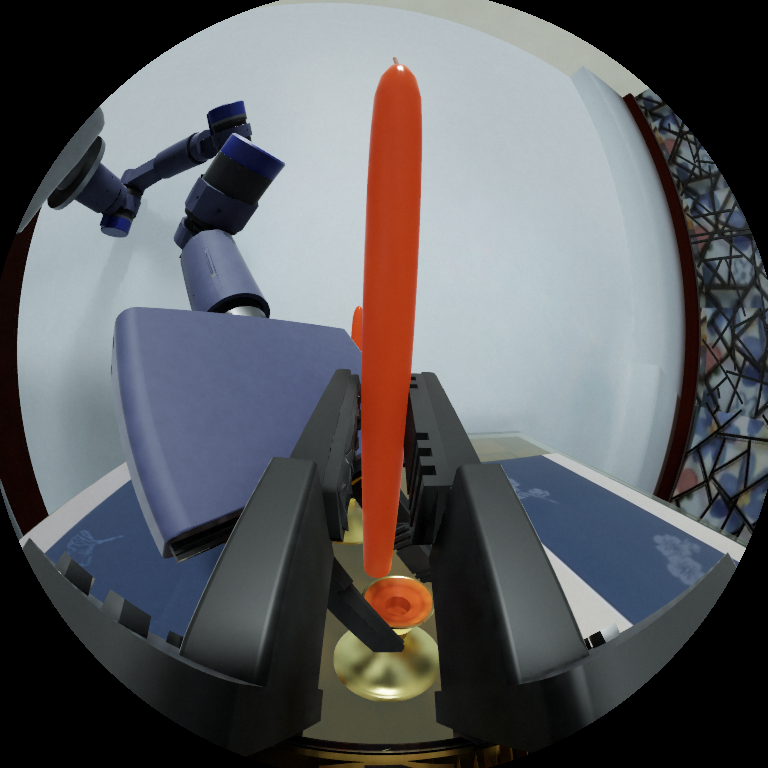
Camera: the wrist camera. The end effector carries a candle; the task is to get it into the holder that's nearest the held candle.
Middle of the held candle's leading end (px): (377, 567)
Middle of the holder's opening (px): (398, 599)
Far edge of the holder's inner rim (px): (400, 577)
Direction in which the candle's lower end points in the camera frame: [-0.04, 0.91, 0.42]
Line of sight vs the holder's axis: 39 degrees
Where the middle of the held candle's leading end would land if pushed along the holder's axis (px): (375, 595)
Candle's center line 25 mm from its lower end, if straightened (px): (380, 523)
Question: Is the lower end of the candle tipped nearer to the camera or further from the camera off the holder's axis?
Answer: Further
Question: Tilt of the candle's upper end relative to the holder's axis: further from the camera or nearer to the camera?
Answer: Nearer
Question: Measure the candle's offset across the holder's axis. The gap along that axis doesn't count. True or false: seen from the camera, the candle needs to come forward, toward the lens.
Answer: True
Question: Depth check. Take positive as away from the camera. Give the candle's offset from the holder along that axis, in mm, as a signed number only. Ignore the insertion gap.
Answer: +1.0
